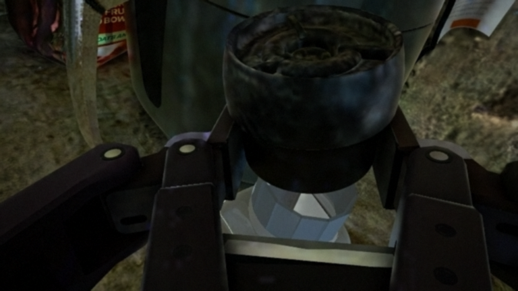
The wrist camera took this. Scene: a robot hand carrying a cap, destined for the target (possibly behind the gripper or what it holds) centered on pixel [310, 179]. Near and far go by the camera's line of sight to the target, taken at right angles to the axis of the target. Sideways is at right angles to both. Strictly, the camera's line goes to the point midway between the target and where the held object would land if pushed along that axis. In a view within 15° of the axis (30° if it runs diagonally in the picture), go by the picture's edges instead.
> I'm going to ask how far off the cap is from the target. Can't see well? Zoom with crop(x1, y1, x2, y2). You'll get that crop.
crop(120, 1, 410, 291)
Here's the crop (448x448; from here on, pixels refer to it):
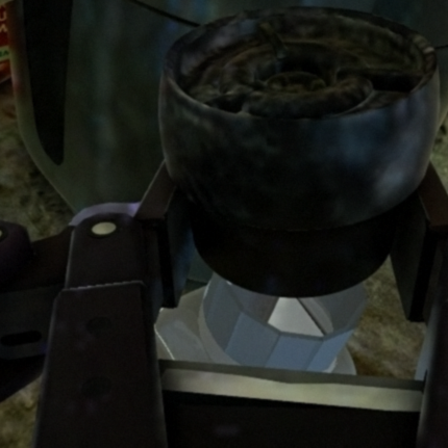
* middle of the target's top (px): (293, 275)
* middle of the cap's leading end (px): (289, 224)
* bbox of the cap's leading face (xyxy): [192, 167, 392, 300]
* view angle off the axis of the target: 45.9°
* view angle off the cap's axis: 48.0°
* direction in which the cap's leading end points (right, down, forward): [0.07, 0.74, 0.66]
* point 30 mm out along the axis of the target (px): (334, 189)
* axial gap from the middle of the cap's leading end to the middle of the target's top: 18.6 mm
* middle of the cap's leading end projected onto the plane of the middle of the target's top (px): (268, 275)
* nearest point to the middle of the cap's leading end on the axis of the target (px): (317, 225)

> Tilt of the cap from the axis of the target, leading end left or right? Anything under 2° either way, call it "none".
right

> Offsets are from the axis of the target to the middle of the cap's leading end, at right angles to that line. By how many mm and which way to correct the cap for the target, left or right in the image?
6.0 mm right

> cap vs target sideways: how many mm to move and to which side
6.0 mm, right

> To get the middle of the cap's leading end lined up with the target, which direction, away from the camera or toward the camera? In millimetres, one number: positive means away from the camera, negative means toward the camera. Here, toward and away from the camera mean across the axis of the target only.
+4.1

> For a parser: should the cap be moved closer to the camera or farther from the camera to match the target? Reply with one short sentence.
It should be moved farther from the camera.
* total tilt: 15.8°
